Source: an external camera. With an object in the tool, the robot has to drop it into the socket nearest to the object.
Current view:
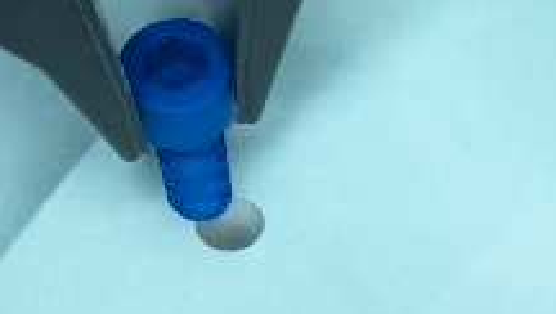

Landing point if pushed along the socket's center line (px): (200, 211)
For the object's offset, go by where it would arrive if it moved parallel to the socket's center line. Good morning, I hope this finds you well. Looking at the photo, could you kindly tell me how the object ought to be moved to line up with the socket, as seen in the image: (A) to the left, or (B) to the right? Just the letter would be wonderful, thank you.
B
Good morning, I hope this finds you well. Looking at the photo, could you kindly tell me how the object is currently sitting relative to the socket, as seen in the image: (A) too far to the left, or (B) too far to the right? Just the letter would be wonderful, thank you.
A
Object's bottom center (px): (200, 195)
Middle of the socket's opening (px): (229, 221)
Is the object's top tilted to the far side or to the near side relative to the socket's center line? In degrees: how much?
Near side, 6 deg
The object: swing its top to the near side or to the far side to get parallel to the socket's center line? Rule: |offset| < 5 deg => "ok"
Far side
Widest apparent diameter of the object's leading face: 65 px
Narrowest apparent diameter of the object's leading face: 54 px
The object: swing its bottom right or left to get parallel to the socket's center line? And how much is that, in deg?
Left, 6 deg
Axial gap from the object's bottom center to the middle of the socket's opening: 3.5 mm
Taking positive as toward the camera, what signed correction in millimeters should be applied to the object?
+1.6 mm
